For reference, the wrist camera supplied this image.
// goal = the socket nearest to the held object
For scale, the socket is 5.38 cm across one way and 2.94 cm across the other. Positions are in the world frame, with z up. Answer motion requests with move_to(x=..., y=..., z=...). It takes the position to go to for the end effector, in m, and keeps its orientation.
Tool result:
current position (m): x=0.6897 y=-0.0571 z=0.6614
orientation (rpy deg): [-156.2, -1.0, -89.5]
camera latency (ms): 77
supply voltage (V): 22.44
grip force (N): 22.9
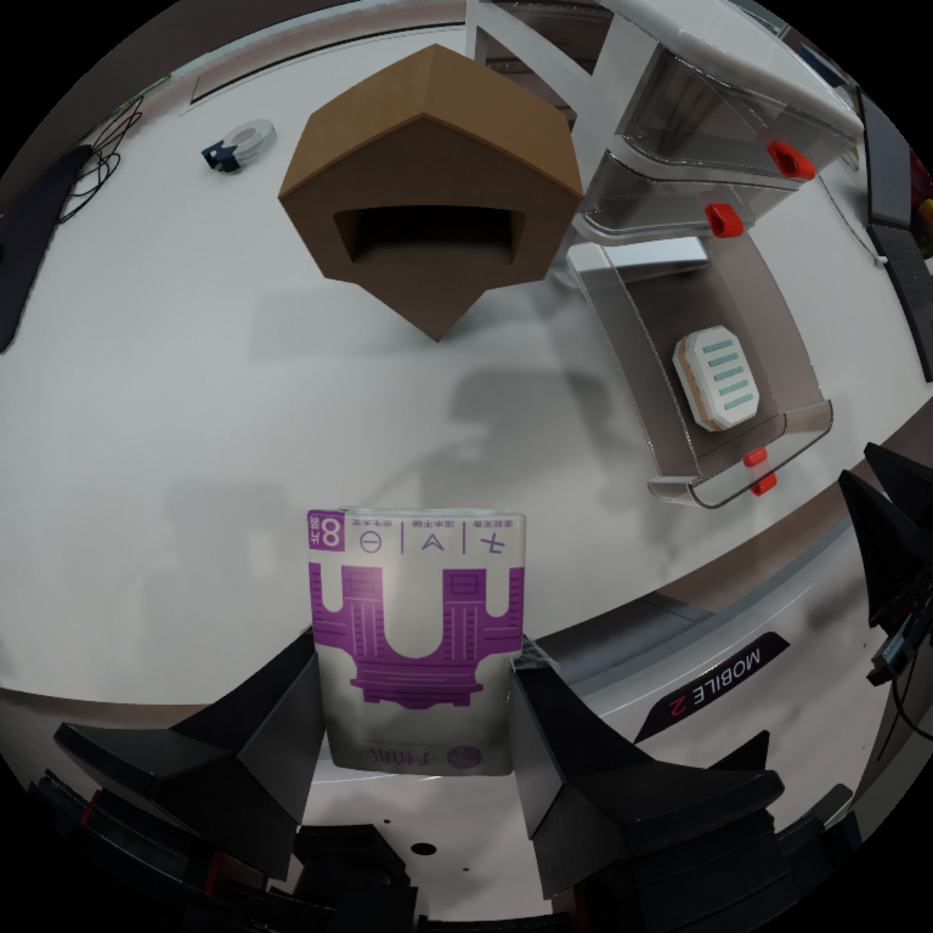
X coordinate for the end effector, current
0.6897
